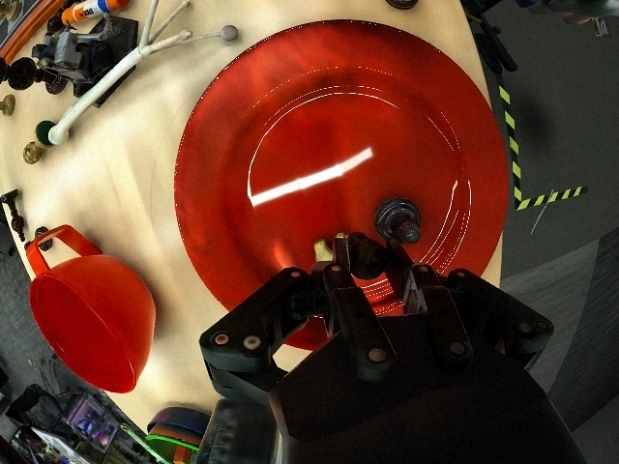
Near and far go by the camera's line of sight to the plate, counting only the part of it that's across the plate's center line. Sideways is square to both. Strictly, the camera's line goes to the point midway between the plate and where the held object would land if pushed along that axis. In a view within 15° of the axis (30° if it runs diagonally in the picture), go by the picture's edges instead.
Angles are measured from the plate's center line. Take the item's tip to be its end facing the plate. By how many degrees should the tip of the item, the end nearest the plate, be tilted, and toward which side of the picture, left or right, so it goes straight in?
3° to the right
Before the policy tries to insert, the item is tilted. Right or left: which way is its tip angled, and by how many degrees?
Left, 3 degrees
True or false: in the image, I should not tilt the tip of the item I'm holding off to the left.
True
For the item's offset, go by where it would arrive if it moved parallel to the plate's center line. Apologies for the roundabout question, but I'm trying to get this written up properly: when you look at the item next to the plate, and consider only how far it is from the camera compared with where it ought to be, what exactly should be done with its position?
Move it closer to the camera
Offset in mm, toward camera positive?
-28 mm
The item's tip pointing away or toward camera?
away
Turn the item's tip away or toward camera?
toward
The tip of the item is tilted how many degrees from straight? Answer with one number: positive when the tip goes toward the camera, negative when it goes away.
-2°
